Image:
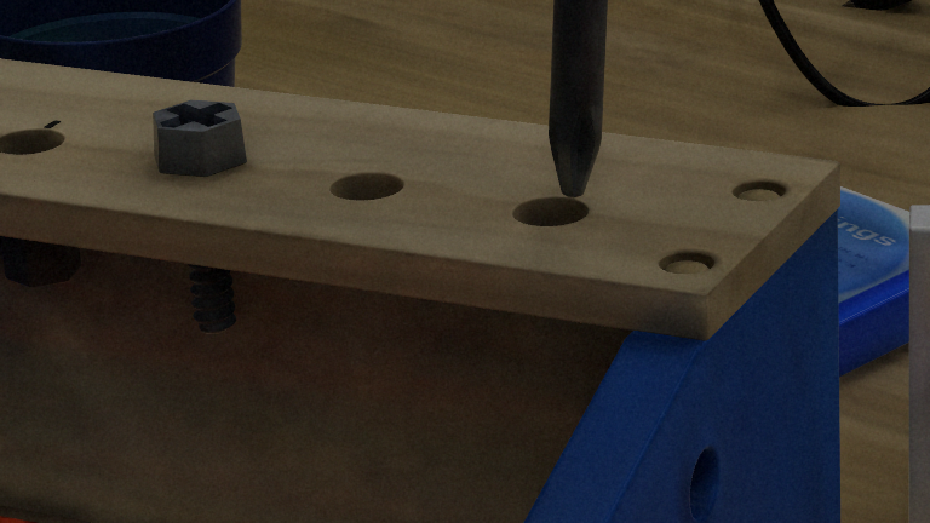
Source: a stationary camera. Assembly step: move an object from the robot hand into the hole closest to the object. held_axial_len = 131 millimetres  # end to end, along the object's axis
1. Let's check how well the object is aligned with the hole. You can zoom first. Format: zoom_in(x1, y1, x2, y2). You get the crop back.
zoom_in(490, 60, 710, 280)
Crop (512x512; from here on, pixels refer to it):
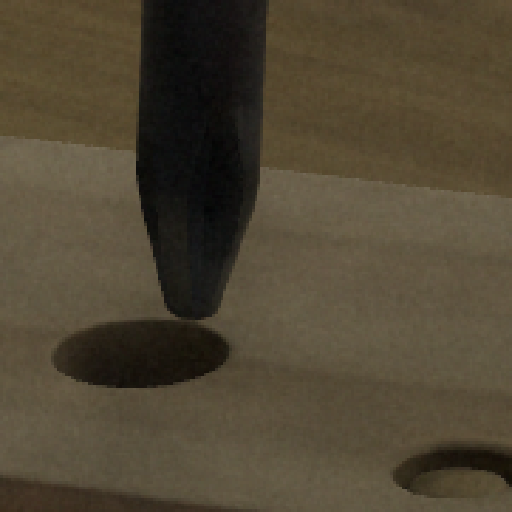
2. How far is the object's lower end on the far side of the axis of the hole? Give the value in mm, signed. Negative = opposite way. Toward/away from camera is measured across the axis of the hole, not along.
2.0
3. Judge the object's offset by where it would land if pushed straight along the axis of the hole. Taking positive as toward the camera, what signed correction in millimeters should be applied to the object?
+2.0 mm
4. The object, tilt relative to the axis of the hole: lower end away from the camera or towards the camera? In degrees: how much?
Towards, 2°
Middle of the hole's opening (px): (140, 352)
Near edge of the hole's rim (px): (141, 386)
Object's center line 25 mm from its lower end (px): (203, 27)
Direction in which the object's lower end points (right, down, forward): [-0.03, 0.93, 0.36]
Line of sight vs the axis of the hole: 68°
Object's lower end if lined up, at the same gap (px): (139, 325)
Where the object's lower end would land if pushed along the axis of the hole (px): (193, 340)
